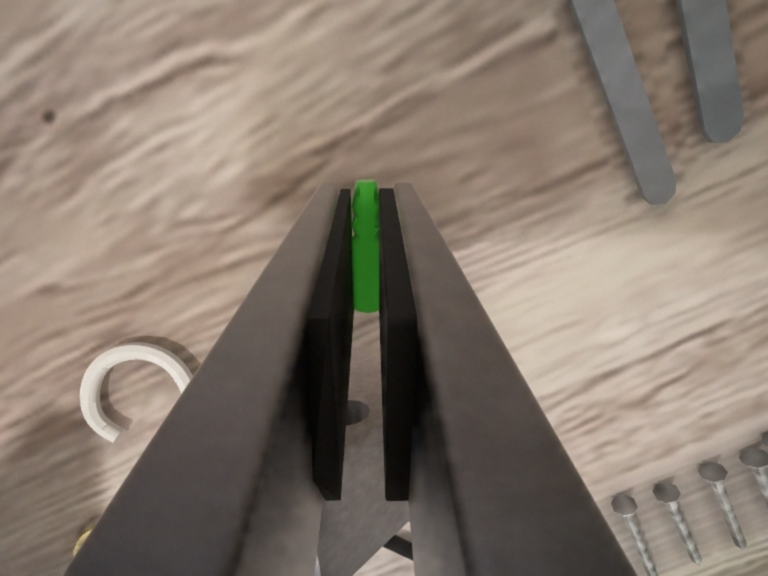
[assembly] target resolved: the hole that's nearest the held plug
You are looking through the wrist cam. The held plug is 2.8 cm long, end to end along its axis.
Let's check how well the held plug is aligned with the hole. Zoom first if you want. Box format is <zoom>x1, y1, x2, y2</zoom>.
<zoom>200, 130, 530, 460</zoom>
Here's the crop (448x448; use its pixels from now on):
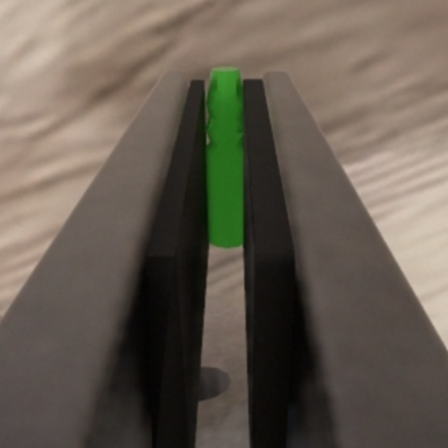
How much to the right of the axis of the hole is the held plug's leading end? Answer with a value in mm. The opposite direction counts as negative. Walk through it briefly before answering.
Leading end at (227, 239), hole at (199, 383)
Gap along the axis ≈ 16.4 mm
Pushed straight in, it lands at (236, 328)
Its miss has a component of 42.2 px to the right
Scale that way ≈ 6.24 px/mm
Offset = 42.2 / 6.24 = 6.8 mm
Final answer: 6.8
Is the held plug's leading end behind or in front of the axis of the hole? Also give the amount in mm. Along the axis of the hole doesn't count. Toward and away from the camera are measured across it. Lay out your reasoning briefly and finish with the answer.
Leading end at (227, 239), hole at (199, 383)
Gap along the axis ≈ 16.4 mm
Pushed straight in, it lands at (236, 328)
Its miss has a component of 49.5 px away from the viewer
Scale that way ≈ 3.06 px/mm
Offset = 49.5 / 3.06 = 16.2 mm
Final answer: 16.2 mm behind
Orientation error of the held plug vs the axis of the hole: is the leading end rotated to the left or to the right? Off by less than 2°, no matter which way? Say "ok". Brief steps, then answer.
Leading end at (227, 239)
20 mm back along its center line: (226, 122)
If it were straight, that would be at (216, 119)
The difference has a component of 8.5 px to the right
At about 6.42 px/mm, that's 8.5 / 6.42 = 1.3 mm
Its tail end leans asin(1.3 / 20) = 4° that way, so its leading end points to the left
Final answer: left
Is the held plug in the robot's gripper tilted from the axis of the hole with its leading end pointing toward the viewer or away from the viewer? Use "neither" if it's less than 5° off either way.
away
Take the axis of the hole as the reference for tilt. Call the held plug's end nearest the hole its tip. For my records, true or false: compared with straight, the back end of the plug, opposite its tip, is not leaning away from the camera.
True
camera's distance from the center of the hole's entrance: 8.6 cm
